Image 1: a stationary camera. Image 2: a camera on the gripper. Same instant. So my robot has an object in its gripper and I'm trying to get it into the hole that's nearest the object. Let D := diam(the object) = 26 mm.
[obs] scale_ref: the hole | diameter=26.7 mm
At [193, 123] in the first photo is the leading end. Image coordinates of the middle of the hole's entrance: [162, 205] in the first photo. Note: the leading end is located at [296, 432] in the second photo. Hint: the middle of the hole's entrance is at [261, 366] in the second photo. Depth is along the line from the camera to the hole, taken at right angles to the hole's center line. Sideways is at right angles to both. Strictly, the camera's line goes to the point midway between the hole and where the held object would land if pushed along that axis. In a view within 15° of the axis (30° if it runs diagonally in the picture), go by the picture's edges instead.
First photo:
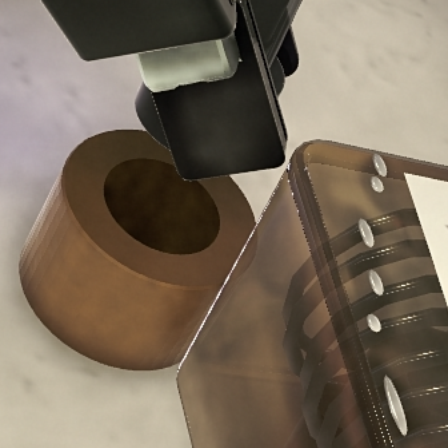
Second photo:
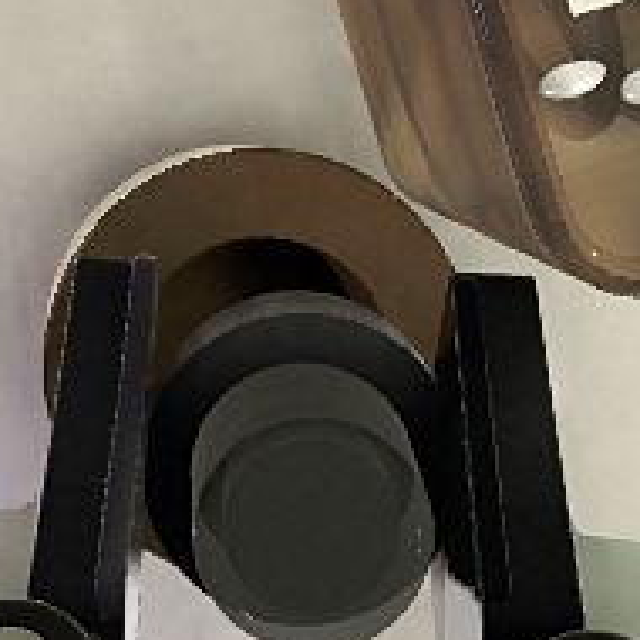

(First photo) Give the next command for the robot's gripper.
Tilt the object's tail end 3 degrees to the right and 5 degrees nearer to the camera, pivoting on its leading end. Move the object 2.7 mm to the right and 1.3 mm further from the camera. Then slide it straight in.
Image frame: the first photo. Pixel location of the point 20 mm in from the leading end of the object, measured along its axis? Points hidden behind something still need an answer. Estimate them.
[231, 44]
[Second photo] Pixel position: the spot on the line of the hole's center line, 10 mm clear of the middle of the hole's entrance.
[272, 379]
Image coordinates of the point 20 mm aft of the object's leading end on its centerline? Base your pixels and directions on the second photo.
[303, 478]
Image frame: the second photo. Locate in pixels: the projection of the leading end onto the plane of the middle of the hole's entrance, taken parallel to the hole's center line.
[267, 394]
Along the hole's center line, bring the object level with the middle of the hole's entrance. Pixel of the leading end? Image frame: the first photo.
[149, 202]
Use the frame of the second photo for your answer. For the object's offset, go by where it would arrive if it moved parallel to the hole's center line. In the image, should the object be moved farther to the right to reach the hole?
No
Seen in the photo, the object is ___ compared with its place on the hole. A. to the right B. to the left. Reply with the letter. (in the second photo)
A
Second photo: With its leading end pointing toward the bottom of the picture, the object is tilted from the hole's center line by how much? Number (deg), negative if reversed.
-1
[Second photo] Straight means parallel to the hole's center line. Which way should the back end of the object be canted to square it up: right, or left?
It should be canted right.
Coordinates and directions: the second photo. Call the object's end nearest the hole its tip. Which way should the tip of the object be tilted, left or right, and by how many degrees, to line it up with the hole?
Left, 5 degrees
